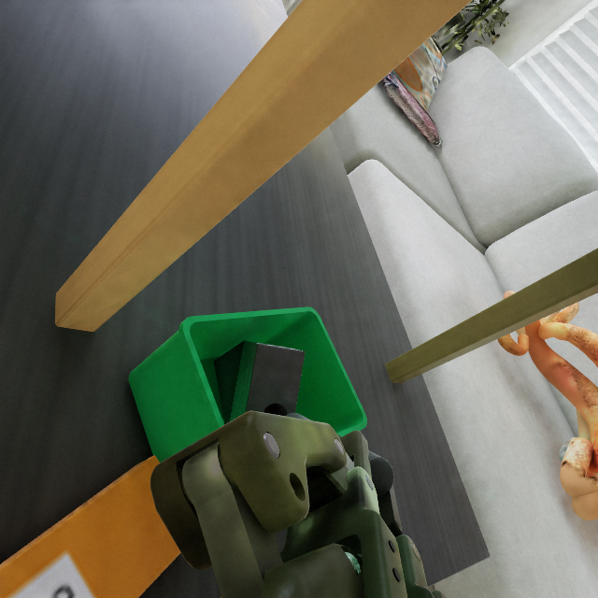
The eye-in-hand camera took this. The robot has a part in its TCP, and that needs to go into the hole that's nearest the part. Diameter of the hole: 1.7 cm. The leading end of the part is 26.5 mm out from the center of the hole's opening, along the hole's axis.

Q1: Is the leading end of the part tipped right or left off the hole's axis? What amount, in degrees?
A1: Left, 1.2°
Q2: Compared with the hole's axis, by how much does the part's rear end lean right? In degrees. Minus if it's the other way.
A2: 1.2
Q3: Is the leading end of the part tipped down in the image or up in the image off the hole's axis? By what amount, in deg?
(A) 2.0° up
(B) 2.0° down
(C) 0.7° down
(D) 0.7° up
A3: B
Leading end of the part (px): [292, 425]
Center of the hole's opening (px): [275, 416]
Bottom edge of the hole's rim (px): [275, 429]
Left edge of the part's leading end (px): [279, 426]
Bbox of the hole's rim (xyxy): [262, 403, 287, 429]
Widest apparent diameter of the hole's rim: 27 px
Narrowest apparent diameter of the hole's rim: 25 px
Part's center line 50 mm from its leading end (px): [322, 444]
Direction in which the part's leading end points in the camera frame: [-0.32, 0.08, 0.94]
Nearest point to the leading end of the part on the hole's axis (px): [286, 425]
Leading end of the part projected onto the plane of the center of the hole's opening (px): [280, 416]
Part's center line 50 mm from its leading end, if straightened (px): [321, 448]
